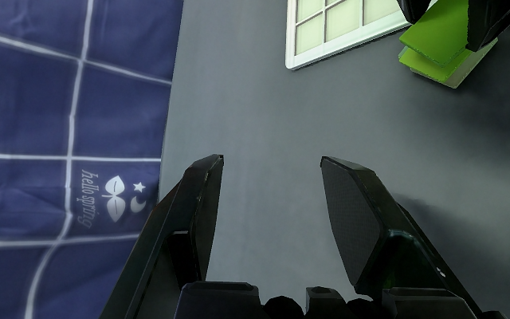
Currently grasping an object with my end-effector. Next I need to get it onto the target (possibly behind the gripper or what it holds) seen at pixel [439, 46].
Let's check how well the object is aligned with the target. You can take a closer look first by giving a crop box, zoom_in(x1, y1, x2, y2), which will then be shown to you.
zoom_in(310, 0, 510, 200)
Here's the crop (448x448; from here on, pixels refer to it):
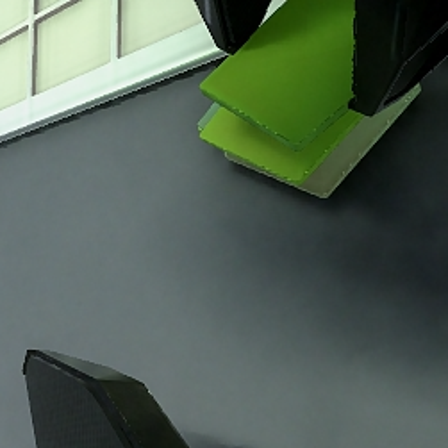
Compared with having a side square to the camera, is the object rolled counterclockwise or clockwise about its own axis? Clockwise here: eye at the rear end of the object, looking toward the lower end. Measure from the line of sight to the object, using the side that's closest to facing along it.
Counterclockwise
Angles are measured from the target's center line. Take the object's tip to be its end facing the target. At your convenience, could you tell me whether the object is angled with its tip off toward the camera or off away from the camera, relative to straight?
Toward
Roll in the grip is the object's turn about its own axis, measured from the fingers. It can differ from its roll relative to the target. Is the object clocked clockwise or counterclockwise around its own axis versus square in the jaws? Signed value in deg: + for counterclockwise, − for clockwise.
0
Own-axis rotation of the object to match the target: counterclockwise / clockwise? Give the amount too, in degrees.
Counterclockwise, 7°
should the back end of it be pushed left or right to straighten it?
left
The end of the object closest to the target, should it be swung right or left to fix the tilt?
It should be swung right.
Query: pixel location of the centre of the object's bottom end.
[306, 67]
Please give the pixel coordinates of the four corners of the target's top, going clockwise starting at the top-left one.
[282, 26], [407, 61], [296, 183], [196, 136]
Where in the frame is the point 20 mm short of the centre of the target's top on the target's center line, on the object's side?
[265, 65]
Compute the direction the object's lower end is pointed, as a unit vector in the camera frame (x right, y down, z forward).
[0.67, 0.21, 0.71]
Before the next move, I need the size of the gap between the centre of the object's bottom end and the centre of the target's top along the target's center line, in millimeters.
13.1 mm
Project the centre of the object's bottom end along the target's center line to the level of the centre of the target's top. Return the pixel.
[319, 93]
